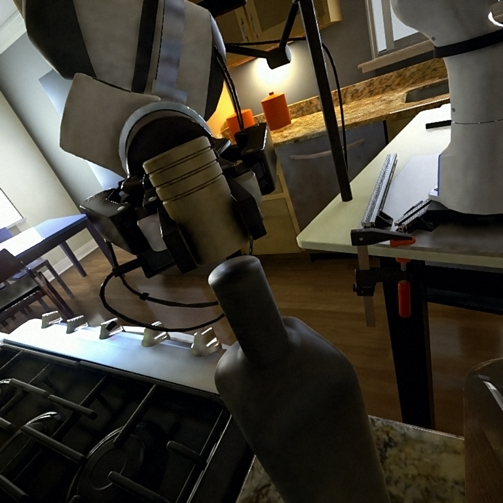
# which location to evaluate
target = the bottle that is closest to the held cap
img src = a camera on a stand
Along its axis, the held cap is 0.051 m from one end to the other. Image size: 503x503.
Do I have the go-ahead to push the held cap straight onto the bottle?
No. Swing the held cap's rear end 8° towards the camera, pivoting on its bottom. Move the held cap 0.0008 m right. Then slide it straight on.
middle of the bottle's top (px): (234, 271)
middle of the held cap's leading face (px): (222, 248)
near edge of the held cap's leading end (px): (226, 257)
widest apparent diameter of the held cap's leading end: 60 px
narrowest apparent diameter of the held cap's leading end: 18 px
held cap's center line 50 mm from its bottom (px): (175, 151)
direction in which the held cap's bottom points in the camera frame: [0.39, 0.86, 0.34]
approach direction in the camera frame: [0.33, 0.83, 0.46]
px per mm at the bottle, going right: 1.9
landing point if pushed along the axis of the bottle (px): (232, 272)
